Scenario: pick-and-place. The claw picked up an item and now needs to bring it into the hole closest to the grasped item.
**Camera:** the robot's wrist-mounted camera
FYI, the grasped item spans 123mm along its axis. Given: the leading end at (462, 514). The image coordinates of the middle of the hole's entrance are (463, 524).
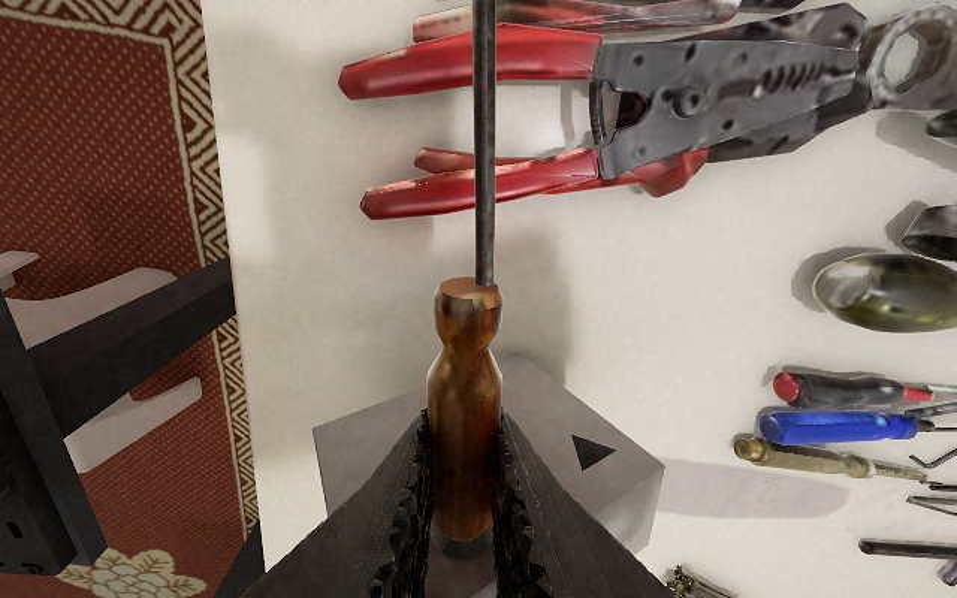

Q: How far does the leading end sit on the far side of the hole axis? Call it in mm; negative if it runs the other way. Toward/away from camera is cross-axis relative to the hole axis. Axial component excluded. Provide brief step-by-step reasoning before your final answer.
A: Leading end at (462, 514), hole at (463, 524)
Gap along the axis ≈ 4.7 mm
Pushed straight in, it lands at (463, 525)
Its miss has a component of 1.2 px to the near side
Scale that way ≈ 3.5 px/mm
Offset = 1.2 / 3.5 = 0.3 mm
So: -0.3
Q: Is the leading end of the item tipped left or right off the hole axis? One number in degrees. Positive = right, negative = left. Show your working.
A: Leading end at (462, 514)
50 mm back along its center line: (466, 358)
If it were straight, that would be at (444, 360)
The difference has a component of 21.4 px right
At about 4.62 px/mm, that's 21.4 / 4.62 = 4.6 mm
Its back end leans asin(4.6 / 50) = 5° that way, so its leading end points left
So: -5
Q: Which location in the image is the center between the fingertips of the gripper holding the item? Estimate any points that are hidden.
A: (464, 426)
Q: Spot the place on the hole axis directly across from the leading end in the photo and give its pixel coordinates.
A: (461, 513)
